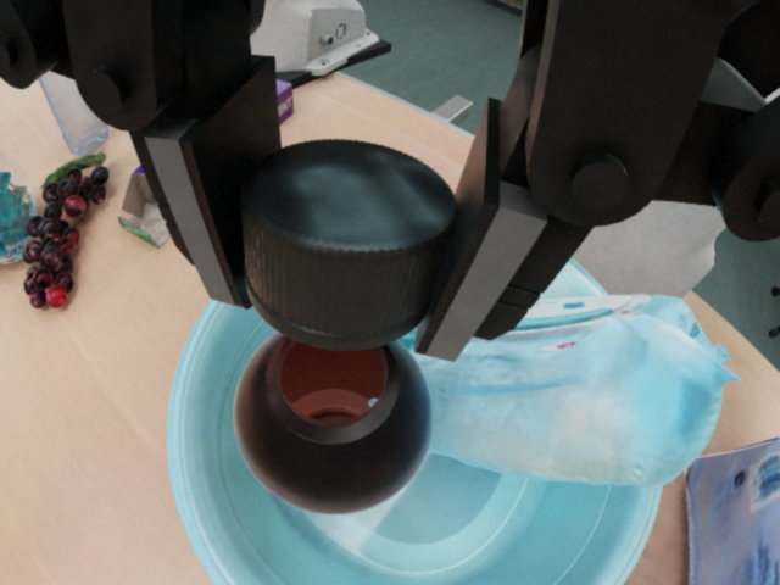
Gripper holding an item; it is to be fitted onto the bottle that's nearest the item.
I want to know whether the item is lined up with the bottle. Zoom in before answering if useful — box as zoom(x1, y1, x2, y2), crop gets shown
zoom(190, 80, 560, 450)
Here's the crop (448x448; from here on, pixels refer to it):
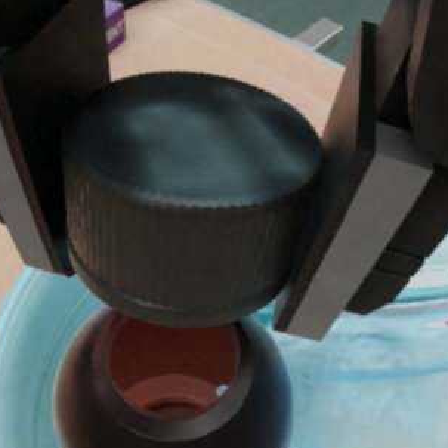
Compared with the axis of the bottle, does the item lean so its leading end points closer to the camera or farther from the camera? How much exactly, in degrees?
closer, 13.5 deg
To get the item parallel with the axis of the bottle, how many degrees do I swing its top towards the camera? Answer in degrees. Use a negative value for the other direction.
+13.5
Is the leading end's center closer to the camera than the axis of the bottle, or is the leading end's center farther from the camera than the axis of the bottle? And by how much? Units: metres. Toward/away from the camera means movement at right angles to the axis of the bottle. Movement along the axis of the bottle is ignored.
farther, 0.0051 m
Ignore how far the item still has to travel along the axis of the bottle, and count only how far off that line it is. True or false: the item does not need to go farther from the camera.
True
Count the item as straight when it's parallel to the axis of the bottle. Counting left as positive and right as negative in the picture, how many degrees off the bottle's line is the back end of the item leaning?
-2.9°
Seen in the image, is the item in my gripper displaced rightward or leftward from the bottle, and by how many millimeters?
Rightward, 1.1 mm
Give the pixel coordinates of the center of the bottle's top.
(172, 359)
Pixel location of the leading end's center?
(182, 235)
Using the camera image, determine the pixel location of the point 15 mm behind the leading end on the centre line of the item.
(194, 140)
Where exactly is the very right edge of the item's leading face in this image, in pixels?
(293, 243)
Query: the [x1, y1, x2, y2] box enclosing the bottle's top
[91, 287, 253, 439]
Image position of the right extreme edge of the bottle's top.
(254, 360)
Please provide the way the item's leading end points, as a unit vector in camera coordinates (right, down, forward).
[-0.17, 0.70, 0.70]
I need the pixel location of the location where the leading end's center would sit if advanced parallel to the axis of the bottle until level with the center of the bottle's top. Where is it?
(178, 335)
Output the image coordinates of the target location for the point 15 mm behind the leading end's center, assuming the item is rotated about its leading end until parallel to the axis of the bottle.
(186, 159)
